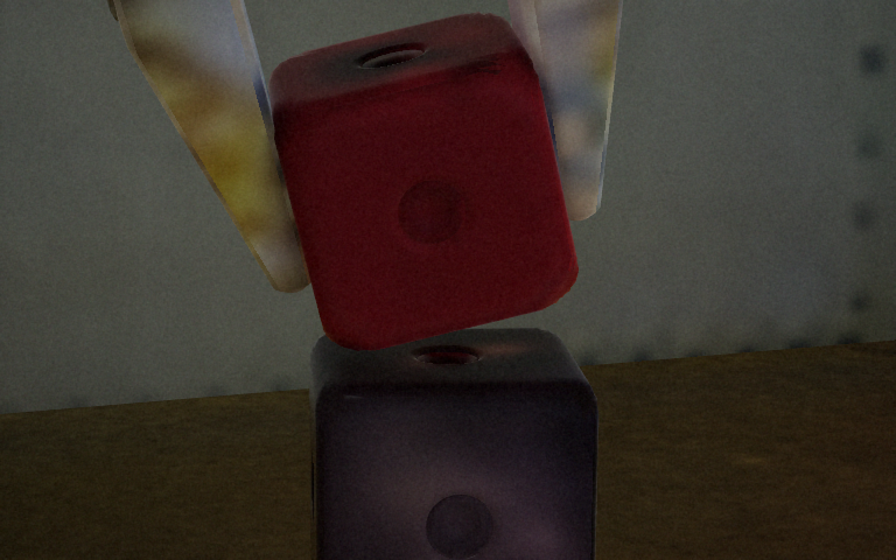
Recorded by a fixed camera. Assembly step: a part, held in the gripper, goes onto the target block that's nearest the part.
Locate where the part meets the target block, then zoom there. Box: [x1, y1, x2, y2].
[160, 20, 650, 510]
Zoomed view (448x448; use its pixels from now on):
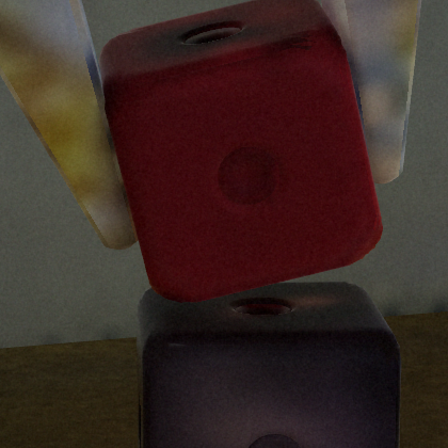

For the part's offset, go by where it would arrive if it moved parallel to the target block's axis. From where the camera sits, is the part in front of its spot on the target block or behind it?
behind

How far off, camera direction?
2 mm too far from the camera.

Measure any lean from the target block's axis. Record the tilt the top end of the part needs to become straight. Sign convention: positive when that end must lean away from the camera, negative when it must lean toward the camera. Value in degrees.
8°

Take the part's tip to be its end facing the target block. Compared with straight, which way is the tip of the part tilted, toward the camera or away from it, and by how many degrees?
Away from the camera, 8°

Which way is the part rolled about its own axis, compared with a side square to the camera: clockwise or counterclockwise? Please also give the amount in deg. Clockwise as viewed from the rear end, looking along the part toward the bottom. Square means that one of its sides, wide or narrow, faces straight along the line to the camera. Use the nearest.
1° counterclockwise

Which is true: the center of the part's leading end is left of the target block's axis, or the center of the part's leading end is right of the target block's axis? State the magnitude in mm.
0 mm

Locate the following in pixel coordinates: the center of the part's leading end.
[262, 250]

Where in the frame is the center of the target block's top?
[261, 304]

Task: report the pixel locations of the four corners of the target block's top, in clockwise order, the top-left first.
[140, 281], [359, 275], [395, 329], [148, 337]

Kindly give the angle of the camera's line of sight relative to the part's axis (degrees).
70

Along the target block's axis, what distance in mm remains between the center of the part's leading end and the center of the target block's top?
8 mm

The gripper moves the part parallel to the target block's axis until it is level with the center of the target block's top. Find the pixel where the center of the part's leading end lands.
[263, 301]

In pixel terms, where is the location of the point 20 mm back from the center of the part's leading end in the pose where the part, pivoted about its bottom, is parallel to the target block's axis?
[261, 112]
